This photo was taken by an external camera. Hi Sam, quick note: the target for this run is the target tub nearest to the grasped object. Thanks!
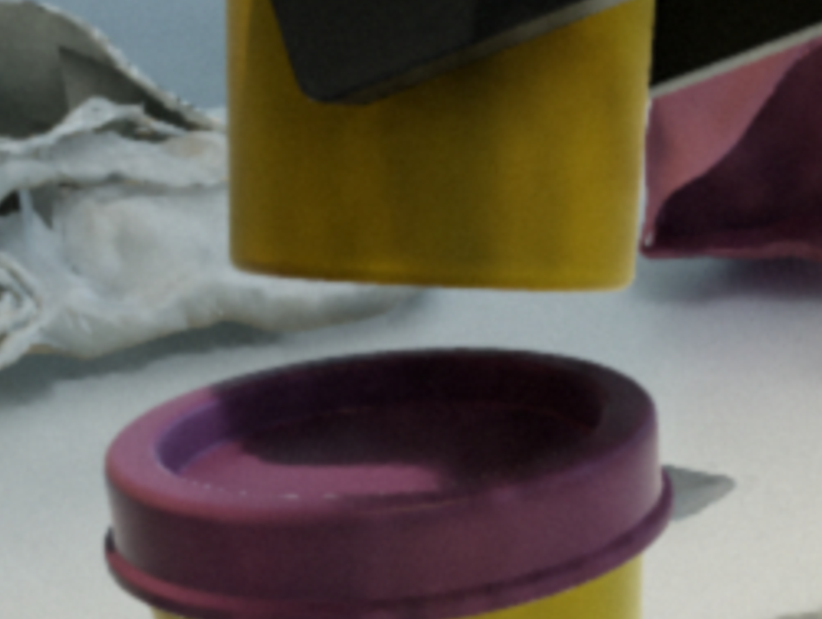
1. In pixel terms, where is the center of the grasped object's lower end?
(433, 281)
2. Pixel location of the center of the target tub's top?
(382, 418)
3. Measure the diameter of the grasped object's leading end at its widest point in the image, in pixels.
405 px
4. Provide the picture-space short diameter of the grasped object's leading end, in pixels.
12 px
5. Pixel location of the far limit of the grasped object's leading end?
(424, 276)
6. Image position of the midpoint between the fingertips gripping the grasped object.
(395, 11)
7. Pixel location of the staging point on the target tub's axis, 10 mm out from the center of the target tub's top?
(369, 304)
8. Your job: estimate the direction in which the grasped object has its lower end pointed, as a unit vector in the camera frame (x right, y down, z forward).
[-0.05, 0.99, 0.16]
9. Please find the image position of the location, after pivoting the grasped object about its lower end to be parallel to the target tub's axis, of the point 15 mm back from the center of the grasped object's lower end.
(416, 113)
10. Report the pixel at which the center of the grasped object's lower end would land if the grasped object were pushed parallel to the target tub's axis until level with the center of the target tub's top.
(442, 371)
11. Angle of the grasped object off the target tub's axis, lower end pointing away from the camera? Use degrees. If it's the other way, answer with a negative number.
-11.5
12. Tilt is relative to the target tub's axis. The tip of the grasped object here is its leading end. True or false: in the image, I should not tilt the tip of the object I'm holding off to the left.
True
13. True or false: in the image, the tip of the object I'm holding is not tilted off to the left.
False
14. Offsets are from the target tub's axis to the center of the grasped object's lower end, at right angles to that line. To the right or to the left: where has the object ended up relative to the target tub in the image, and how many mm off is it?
To the right, 5.7 mm
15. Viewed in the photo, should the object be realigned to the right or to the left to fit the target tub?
Left
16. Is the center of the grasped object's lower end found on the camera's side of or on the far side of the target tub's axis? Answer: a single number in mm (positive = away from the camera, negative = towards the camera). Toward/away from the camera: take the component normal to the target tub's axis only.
+13.3
